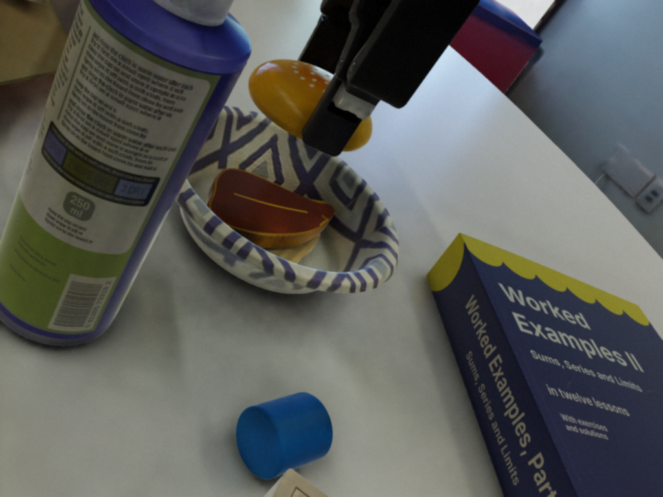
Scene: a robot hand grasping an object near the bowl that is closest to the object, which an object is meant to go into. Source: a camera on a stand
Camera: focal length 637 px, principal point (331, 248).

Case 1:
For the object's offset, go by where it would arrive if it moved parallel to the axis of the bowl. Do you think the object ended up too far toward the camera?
No

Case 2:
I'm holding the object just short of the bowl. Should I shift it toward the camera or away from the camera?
I should shift it toward the camera.

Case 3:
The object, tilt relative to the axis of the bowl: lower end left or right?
right

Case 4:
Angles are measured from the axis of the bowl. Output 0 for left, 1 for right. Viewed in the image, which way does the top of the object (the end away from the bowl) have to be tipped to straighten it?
1

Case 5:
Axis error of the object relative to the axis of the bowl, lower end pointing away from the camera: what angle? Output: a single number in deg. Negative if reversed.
1

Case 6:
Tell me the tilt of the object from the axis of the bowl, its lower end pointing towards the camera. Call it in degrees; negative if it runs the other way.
-1
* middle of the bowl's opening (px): (288, 185)
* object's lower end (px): (307, 113)
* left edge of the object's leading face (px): (250, 82)
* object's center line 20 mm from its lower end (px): (323, 82)
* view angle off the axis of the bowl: 61 deg
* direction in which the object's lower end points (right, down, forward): [-0.44, 0.72, 0.54]
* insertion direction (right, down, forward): [-0.50, 0.70, 0.52]
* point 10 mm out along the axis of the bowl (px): (296, 172)
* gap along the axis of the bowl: 37.0 mm
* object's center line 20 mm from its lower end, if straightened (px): (325, 83)
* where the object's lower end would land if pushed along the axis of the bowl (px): (276, 165)
